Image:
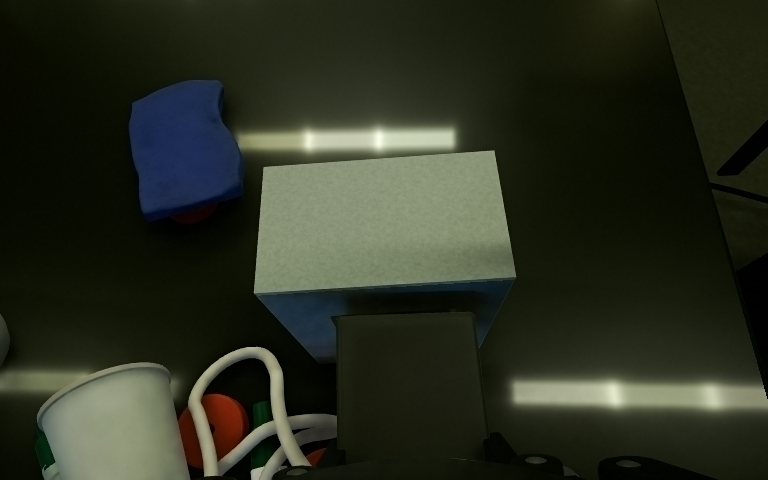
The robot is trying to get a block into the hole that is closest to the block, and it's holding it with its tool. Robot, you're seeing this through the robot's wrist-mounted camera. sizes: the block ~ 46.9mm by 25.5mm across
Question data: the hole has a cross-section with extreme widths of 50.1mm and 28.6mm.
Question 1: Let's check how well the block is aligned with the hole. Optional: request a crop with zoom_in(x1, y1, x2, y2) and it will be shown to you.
zoom_in(230, 140, 570, 480)
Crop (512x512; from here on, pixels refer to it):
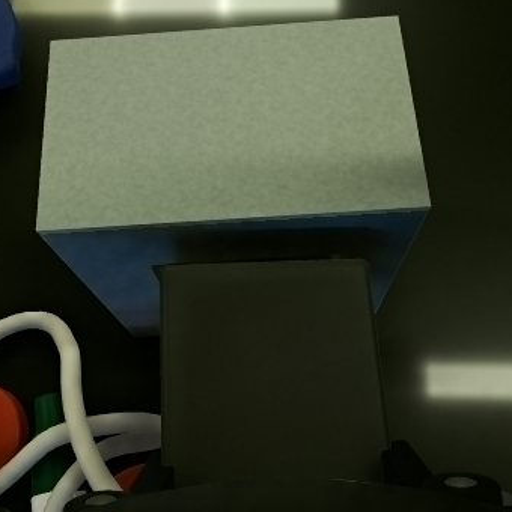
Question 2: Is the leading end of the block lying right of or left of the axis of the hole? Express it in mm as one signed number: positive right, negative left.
3.2
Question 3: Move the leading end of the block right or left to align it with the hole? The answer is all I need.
Left
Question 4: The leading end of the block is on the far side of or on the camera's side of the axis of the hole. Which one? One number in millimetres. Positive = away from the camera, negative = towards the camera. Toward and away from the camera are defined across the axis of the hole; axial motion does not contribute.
-27.6
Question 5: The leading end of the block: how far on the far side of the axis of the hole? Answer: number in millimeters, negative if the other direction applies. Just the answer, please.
-27.6
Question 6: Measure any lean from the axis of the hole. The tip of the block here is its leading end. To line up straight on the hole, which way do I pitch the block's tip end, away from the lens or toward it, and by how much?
Away from the lens, 2°
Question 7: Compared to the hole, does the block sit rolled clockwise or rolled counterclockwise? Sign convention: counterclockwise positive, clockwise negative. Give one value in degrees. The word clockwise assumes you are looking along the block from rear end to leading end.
-7
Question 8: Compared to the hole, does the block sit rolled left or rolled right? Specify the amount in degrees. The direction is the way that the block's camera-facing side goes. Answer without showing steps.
Right, 7°
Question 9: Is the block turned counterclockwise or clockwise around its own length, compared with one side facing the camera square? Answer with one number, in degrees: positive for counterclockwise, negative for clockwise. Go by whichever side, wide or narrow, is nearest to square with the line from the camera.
-6
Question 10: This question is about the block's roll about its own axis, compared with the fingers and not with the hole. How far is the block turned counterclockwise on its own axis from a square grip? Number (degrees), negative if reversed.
-7
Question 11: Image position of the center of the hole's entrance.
[247, 274]
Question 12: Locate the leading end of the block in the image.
[260, 274]
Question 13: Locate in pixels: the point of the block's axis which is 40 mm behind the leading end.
[272, 456]
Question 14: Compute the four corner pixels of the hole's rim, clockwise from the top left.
[149, 265], [342, 253], [334, 282], [165, 292]
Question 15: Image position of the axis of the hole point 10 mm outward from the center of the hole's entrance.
[249, 310]
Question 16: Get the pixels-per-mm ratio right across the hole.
3.6
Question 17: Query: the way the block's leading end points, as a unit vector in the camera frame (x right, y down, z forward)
[-0.05, -0.91, 0.40]
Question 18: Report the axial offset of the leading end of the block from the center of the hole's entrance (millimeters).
7.9 mm
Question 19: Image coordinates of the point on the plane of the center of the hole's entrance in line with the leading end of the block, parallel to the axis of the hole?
[258, 242]
